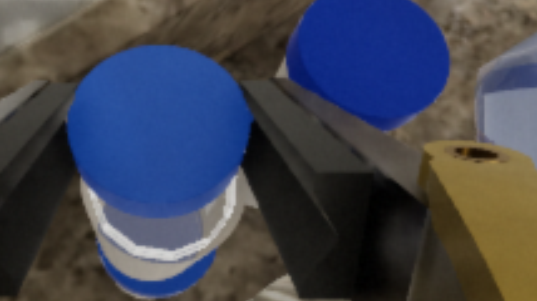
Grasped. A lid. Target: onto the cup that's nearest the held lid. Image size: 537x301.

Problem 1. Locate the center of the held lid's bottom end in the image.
(157, 137)
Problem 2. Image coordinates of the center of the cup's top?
(163, 182)
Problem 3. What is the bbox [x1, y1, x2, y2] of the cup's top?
[89, 116, 236, 256]
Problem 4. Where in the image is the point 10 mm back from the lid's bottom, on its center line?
(157, 117)
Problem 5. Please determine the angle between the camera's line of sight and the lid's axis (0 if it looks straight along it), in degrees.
29°
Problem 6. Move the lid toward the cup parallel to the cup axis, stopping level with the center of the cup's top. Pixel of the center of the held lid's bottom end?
(156, 142)
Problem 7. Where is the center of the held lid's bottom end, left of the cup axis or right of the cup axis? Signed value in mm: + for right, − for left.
-4
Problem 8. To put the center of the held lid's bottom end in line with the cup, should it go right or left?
Right
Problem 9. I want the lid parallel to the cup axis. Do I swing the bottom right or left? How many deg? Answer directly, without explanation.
Left, 5°
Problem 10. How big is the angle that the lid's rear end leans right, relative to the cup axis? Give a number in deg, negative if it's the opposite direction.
-5
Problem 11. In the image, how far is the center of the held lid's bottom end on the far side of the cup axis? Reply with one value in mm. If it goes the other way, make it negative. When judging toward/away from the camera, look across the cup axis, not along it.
+11
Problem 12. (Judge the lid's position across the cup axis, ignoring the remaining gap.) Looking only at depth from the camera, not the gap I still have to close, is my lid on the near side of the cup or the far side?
It's on the far side.
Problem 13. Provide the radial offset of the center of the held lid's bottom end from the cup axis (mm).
12 mm
